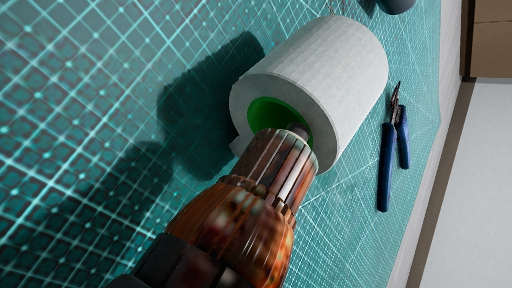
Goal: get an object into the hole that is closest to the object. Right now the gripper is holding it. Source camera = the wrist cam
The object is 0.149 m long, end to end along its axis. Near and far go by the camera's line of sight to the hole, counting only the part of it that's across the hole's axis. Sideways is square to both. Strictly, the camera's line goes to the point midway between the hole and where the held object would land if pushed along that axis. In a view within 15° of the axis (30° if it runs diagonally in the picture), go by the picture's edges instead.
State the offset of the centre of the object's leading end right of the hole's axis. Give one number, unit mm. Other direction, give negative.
4.7
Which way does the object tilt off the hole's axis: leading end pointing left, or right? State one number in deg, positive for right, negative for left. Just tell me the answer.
-8
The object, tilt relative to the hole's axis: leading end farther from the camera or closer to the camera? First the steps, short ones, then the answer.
Leading end at (299, 129)
30 mm back along its center line: (246, 218)
If it were straight, that would be at (235, 205)
The difference has a component of 4.2 px farther from the camera
At about 1.65 px/mm, that's 4.2 / 1.65 = 2.5 mm
Its back end leans asin(2.5 / 30) = 5° that way, so its leading end points closer to the camera
So: closer
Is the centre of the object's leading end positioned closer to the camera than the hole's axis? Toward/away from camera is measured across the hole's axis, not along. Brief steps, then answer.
Leading end at (299, 129), hole at (278, 130)
Gap along the axis ≈ 1.2 mm
Pushed straight in, it lands at (301, 127)
Its miss has a component of 17.5 px closer to the camera
Scale that way ≈ 2.15 px/mm
Offset = 17.5 / 2.15 = 8.1 mm
So: yes
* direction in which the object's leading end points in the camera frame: [0.49, -0.73, 0.48]
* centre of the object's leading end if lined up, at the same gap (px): (276, 132)
